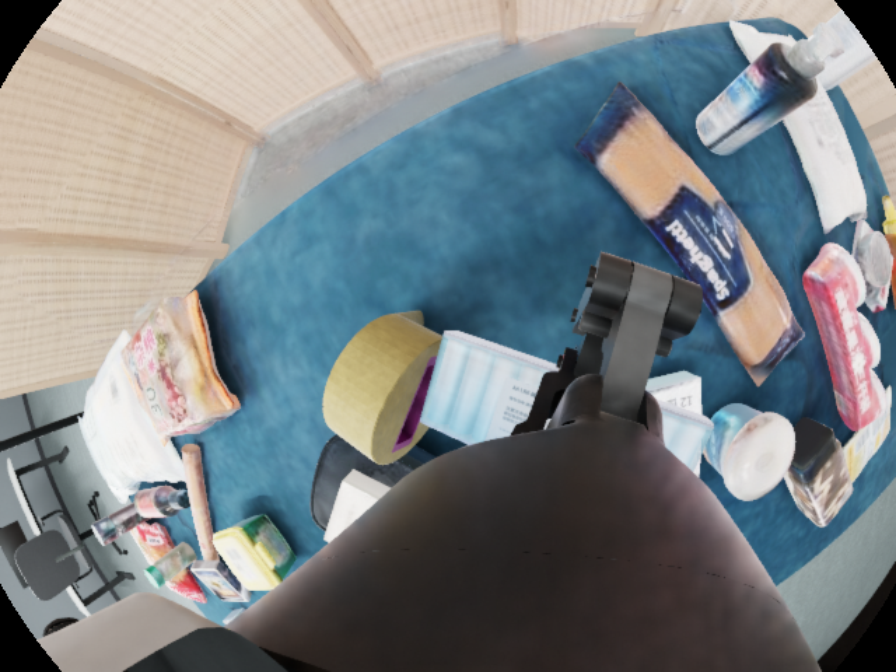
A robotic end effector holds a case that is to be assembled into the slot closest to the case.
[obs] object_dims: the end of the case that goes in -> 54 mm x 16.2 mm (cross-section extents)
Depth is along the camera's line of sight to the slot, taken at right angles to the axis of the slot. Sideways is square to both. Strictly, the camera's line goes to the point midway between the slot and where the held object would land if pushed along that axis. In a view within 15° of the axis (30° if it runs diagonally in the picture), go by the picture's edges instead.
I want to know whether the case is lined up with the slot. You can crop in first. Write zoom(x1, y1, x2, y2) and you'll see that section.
zoom(330, 210, 650, 530)
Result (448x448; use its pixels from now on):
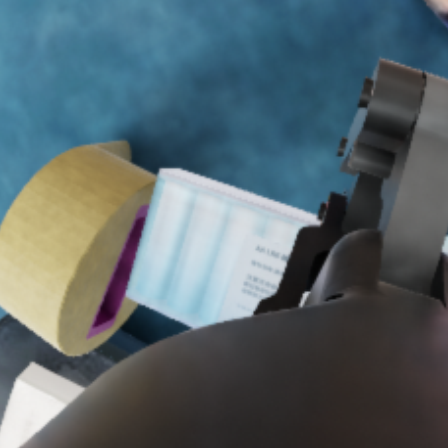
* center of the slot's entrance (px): (124, 272)
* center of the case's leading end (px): (149, 231)
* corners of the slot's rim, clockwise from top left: (137, 218), (157, 214), (114, 318), (91, 329)
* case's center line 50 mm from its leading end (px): (265, 278)
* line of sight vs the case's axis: 65°
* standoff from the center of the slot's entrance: 13 mm
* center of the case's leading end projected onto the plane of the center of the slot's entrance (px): (123, 217)
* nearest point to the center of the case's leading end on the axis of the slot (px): (146, 285)

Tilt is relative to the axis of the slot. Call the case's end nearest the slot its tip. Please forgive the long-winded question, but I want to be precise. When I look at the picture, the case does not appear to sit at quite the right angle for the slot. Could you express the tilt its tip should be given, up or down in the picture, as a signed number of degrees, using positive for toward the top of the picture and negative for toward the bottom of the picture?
+6°

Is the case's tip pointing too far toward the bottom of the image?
Yes

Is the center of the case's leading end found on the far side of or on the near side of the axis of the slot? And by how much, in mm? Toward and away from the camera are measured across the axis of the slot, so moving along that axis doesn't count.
Unclear from this view: probably between 36 mm to the near side and 24 mm to the near side. A closer look or another angle would help.

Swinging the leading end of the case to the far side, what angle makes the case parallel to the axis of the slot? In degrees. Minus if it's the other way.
-5

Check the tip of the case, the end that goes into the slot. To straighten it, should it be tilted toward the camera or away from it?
Toward the camera
